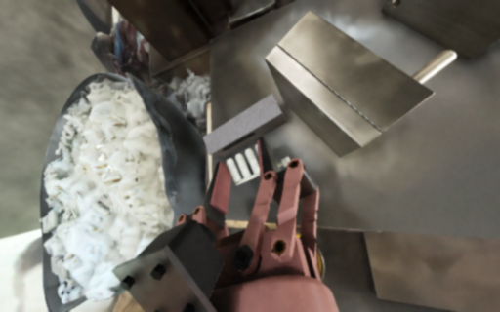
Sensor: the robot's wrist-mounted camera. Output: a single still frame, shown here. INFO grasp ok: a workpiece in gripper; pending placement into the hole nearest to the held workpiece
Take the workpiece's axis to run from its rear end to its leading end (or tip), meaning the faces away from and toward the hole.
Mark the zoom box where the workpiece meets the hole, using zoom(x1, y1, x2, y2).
zoom(180, 90, 300, 210)
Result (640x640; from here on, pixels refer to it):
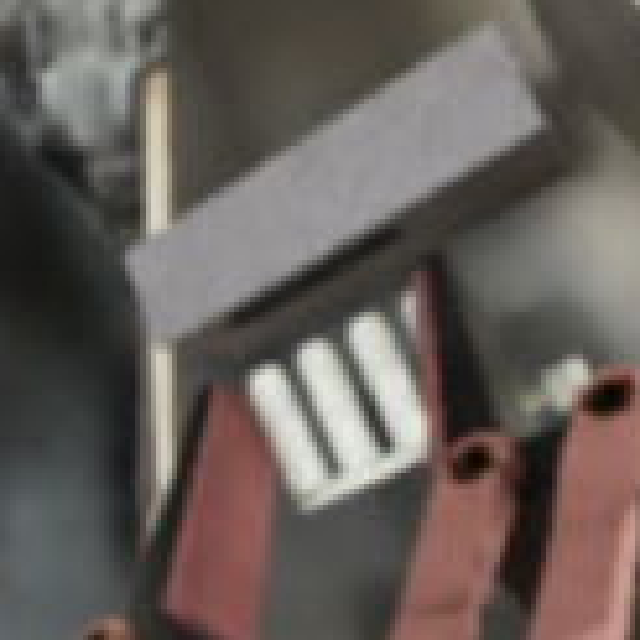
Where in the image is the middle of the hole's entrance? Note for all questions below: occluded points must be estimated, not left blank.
[312, 278]
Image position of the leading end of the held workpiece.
[336, 333]
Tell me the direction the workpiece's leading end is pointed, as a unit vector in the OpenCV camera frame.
[-0.40, -0.91, 0.15]
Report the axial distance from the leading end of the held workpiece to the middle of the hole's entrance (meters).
0.0200 m
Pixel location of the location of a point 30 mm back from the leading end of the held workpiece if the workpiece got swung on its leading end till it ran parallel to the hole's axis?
[392, 464]
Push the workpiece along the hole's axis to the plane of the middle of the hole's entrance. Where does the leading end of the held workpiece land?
[302, 251]
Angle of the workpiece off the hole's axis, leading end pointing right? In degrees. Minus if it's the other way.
-0.5
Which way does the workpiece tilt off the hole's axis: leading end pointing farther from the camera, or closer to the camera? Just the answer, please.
Closer
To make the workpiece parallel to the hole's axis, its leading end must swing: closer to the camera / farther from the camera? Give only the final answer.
Farther
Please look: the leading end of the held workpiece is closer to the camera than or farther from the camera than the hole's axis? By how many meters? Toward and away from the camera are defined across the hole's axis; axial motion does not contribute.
Can't tell exactly from this view: somewhere between 0.0280 m closer and 0.0120 m closer. A closer look or another angle would help.
